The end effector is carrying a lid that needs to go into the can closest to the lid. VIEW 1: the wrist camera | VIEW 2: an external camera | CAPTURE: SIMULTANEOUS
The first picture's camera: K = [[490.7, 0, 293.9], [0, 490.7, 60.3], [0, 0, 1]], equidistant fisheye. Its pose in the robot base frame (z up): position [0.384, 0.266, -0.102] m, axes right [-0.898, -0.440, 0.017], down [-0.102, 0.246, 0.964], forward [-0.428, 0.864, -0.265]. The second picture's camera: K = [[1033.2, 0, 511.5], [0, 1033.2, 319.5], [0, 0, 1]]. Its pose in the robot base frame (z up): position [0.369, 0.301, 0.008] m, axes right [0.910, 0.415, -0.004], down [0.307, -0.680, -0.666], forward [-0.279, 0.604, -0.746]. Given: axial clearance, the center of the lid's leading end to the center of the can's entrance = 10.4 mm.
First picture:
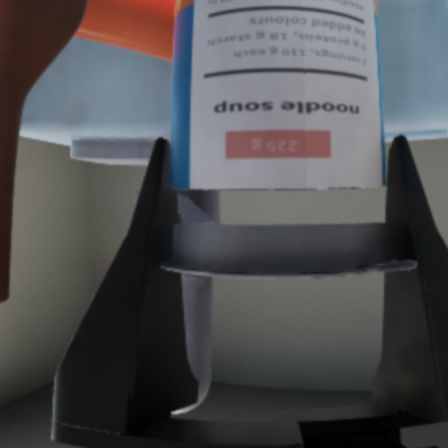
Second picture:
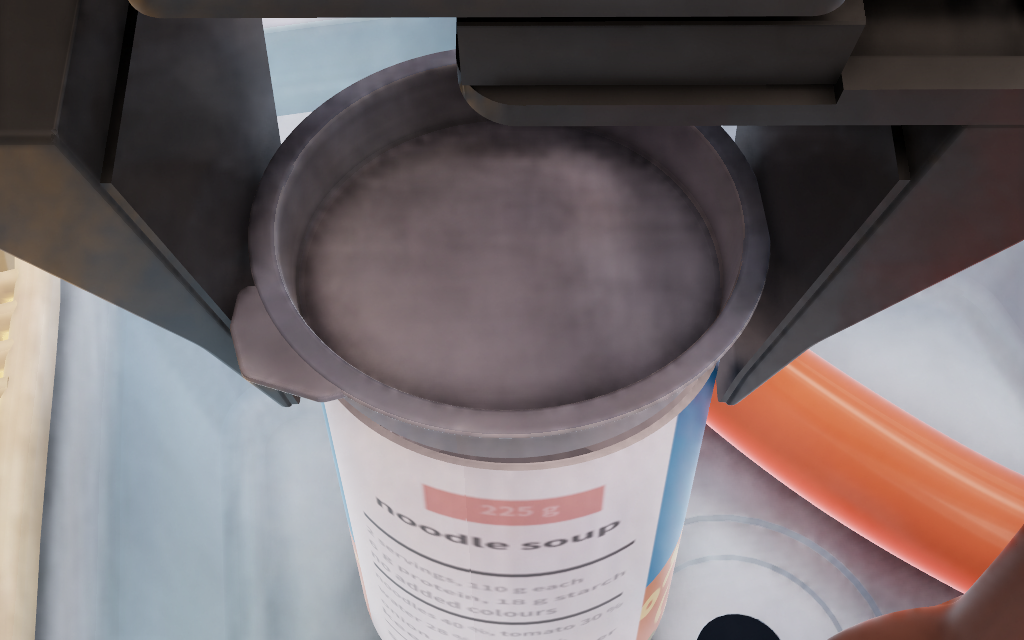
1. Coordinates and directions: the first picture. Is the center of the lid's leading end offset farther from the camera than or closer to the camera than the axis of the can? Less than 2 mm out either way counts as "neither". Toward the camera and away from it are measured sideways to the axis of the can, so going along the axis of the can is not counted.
Closer
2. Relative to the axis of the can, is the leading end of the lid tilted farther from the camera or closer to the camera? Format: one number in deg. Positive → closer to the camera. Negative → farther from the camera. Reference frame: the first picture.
-5
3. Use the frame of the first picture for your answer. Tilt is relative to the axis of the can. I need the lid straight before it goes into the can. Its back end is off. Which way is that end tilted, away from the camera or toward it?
Toward the camera.
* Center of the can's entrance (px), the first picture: (277, 189)
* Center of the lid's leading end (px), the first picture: (281, 226)
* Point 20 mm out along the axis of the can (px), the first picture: (279, 258)
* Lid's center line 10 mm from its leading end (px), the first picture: (281, 261)
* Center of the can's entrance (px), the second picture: (515, 294)
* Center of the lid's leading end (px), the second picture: (509, 269)
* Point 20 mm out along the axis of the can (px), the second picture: (515, 191)
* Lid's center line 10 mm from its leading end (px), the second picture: (509, 219)
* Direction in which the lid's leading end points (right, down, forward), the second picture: [0.00, 0.60, 0.80]
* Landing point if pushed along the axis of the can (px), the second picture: (510, 319)
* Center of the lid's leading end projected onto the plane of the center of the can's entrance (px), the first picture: (280, 189)
